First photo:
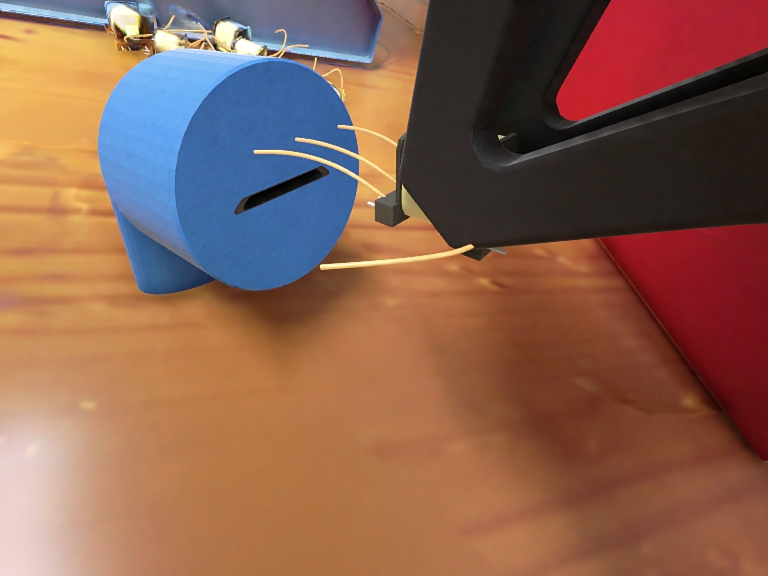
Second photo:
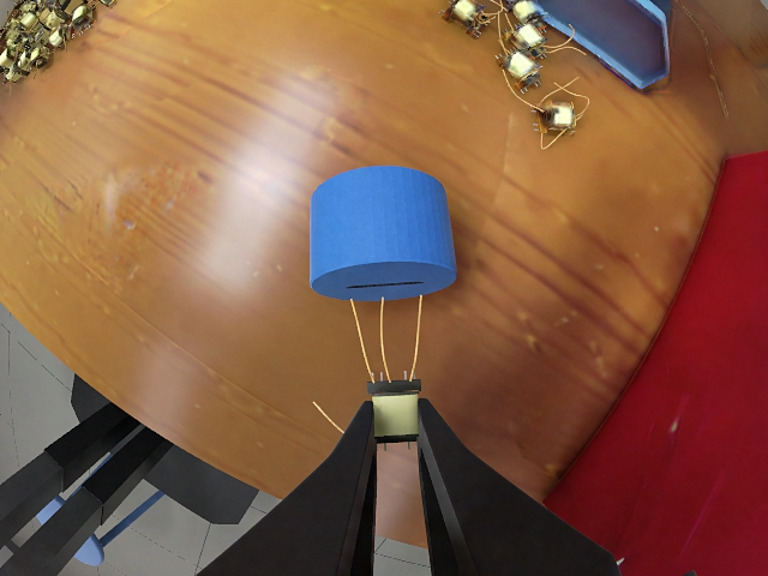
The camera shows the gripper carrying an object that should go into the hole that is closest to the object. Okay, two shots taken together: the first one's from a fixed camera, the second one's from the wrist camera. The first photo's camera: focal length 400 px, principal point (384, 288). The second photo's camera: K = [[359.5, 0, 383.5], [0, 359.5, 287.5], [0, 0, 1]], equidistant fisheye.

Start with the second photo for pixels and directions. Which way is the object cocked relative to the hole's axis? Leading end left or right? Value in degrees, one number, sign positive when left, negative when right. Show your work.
Leading end at (386, 296)
30 mm back along its center line: (391, 393)
If it were straight, that would be at (392, 393)
The difference has a component of 1.2 px left
At about 3.32 px/mm, that's 1.2 / 3.32 = 0.4 mm
Its rear end leans asin(0.4 / 30) = 1° that way, so its leading end points right
So: -1
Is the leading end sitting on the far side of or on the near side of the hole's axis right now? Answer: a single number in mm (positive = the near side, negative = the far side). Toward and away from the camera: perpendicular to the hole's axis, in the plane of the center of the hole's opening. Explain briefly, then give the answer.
The second photo: leading end at (386, 296), hole at (384, 284)
The first photo: leading end at (300, 137), hole at (285, 187)
Let g be the gap along the axis, d the offset away from the second photo's camera, and s the offset to the right in the second photo
s ≈ 0.5 mm
In the second photo it looks 3.7 mm out along the axis: 0.97 g + 0.26 d = 3.7
In the first photo it looks -10.4 mm across the axis (down is positive): 0.83 d - 0.56 s = -10.4
Solving: g = 7.1 mm, d = -12.2 mm
So: +12.2
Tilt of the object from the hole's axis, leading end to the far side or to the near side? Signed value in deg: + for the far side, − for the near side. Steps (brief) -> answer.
If it were straight, the object would be seen about 77° from end-on
It's seen about 78° from end-on
Its rear end leans 78 - 77 = 1° to the far side, so its leading end points to the near side
So: -1
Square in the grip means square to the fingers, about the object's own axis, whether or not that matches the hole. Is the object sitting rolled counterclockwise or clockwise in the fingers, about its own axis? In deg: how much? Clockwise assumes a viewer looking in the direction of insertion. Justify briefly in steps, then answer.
Across its leading end, its midline runs from (351, 298) to (420, 295)
Square in the fingers, that would run from (352, 298) to (420, 294)
So it's rolled about 1° clockwise
So: 1 degree clockwise
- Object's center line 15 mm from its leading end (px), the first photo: (354, 152)
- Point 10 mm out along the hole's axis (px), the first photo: (315, 198)
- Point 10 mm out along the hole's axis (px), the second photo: (385, 312)
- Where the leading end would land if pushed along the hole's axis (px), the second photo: (384, 275)
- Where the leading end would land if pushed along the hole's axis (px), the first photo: (277, 131)
